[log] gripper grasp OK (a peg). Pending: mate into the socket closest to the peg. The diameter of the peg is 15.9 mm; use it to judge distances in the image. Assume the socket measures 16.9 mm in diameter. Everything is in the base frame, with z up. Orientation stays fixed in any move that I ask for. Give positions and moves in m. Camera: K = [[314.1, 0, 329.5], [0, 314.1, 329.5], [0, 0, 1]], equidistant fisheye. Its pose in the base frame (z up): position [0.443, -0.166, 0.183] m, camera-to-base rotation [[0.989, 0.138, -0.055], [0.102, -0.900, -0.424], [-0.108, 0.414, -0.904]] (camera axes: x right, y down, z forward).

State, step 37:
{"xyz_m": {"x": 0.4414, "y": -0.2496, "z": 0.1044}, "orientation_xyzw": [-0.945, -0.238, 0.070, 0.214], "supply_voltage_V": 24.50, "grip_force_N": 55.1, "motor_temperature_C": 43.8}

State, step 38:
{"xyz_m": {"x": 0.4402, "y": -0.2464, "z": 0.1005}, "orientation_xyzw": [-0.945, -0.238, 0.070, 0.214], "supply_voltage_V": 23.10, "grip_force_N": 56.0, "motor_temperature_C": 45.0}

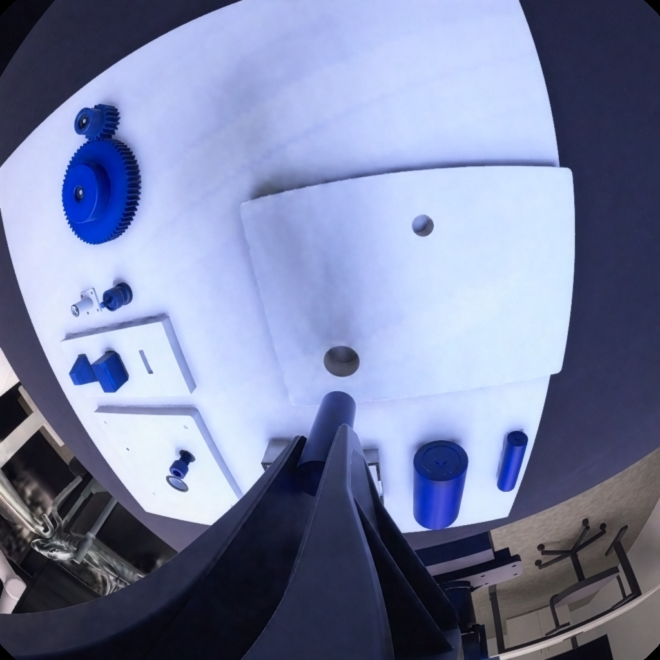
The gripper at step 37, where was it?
{"x": 0.4414, "y": -0.2496, "z": 0.1044}
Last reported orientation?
[-0.945, -0.238, 0.070, 0.214]
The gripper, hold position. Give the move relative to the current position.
{"x": 0.0000, "y": 0.0000, "z": 0.0000}
